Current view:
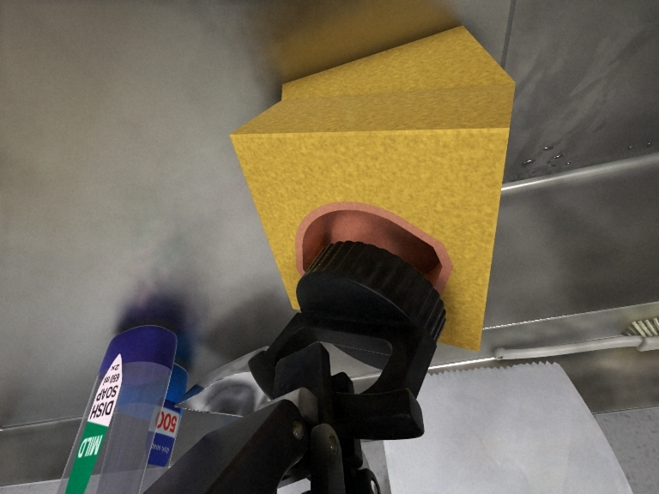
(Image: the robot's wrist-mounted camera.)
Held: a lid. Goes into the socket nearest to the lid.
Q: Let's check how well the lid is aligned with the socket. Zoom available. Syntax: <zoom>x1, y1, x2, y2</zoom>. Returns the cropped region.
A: <zoom>250, 60, 570, 380</zoom>
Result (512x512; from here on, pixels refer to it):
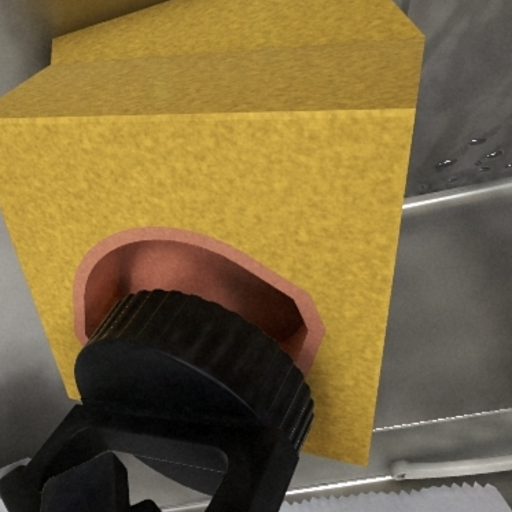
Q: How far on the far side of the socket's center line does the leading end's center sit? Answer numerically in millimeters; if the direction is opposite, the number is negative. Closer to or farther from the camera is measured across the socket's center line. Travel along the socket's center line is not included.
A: 4.8
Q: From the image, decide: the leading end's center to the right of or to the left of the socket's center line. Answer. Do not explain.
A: right
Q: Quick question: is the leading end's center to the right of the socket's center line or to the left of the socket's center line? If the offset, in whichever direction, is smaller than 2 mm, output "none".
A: right
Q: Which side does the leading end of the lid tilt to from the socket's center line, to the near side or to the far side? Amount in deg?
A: 7° to the near side
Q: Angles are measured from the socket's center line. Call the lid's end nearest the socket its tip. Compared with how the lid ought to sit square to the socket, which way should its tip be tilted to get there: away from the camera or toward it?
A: Away from the camera
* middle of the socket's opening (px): (183, 333)
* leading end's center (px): (202, 374)
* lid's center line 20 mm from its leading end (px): (172, 424)
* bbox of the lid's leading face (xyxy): [108, 287, 315, 447]
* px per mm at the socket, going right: 3.2
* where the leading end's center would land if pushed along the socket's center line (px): (210, 357)
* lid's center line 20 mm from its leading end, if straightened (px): (180, 423)
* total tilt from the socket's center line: 9°
